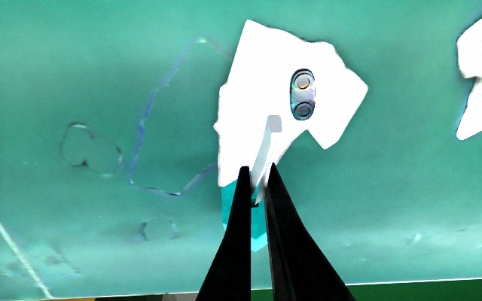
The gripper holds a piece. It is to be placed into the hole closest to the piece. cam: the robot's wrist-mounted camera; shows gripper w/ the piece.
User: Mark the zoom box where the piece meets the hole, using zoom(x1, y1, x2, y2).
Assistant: zoom(200, 140, 300, 240)
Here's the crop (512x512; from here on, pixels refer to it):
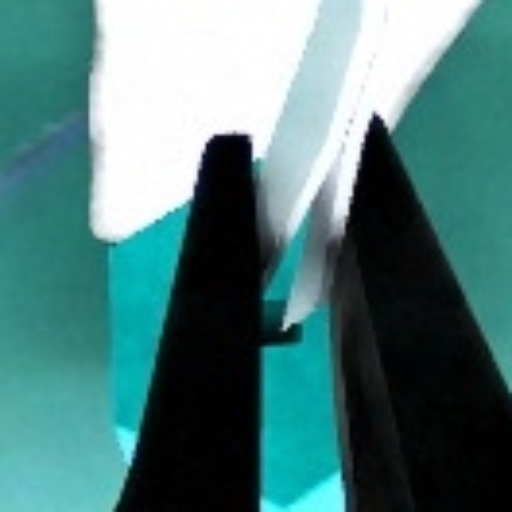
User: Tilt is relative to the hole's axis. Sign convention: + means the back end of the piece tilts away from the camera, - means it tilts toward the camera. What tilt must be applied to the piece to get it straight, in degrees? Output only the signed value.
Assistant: +10
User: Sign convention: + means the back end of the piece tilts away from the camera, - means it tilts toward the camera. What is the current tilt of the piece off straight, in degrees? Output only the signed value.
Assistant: -10
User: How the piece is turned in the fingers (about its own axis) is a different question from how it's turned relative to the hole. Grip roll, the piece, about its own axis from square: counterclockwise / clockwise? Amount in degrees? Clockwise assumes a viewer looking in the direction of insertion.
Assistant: 1° counterclockwise
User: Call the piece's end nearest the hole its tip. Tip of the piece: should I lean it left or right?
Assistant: Right.
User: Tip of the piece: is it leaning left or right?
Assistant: Left.
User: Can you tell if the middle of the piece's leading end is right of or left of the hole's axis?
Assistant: left
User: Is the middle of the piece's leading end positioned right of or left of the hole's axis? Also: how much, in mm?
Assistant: 0.9 mm left
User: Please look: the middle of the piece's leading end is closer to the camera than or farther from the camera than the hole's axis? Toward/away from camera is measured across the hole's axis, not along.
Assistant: closer
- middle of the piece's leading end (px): [263, 330]
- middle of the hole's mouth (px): [270, 322]
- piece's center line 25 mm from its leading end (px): [274, 295]
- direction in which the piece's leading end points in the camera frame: [-0.01, 0.33, 0.94]
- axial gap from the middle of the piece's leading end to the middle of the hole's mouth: 12.5 mm
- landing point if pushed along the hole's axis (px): [264, 361]
